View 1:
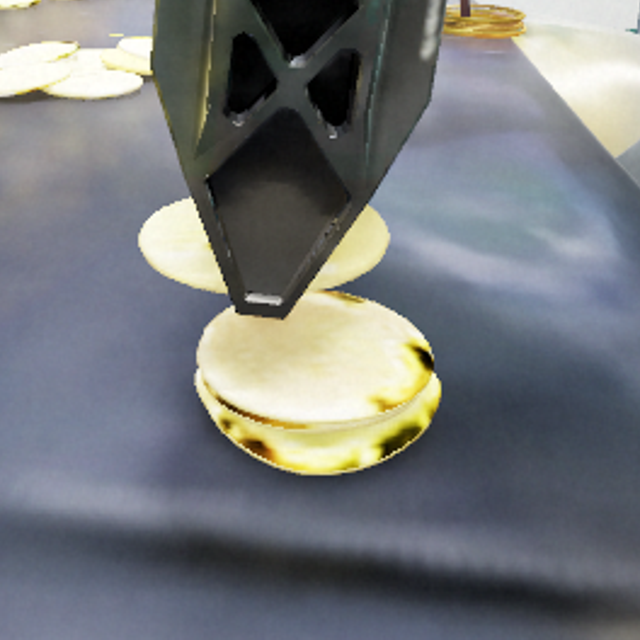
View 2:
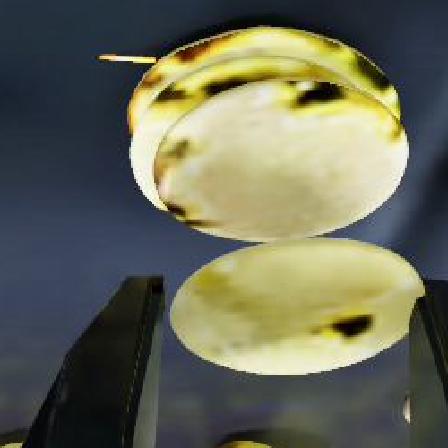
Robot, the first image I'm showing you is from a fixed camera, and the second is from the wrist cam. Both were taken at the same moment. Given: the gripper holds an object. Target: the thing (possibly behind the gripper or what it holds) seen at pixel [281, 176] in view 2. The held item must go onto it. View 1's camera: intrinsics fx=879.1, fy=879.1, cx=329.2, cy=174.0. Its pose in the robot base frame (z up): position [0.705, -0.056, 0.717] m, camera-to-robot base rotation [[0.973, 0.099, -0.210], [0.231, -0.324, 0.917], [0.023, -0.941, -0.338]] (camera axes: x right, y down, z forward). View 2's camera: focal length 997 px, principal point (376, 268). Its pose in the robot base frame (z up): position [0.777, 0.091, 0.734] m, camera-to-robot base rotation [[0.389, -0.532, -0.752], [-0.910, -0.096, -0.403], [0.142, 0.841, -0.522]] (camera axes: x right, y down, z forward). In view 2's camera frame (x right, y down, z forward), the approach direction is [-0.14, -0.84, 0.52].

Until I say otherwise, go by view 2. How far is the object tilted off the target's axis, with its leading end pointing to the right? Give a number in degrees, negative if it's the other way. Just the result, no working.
1
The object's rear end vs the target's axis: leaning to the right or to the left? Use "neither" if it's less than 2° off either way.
neither
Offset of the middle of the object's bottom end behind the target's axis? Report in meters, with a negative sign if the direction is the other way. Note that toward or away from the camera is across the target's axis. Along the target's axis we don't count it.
0.007
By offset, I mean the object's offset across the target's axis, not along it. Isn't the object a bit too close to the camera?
No
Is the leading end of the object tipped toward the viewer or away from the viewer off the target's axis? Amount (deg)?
toward, 1°
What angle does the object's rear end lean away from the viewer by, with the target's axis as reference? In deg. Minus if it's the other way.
1
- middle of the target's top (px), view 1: (317, 339)
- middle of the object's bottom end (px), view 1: (265, 246)
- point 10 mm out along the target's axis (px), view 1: (318, 275)
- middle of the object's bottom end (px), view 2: (297, 299)
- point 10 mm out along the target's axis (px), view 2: (288, 238)
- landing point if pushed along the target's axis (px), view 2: (287, 208)
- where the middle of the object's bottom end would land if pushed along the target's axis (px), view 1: (265, 343)
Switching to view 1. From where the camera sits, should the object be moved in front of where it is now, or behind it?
behind
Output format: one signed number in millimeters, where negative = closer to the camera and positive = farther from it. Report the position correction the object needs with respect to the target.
1
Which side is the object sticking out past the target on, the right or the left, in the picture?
left
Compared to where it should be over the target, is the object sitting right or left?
left
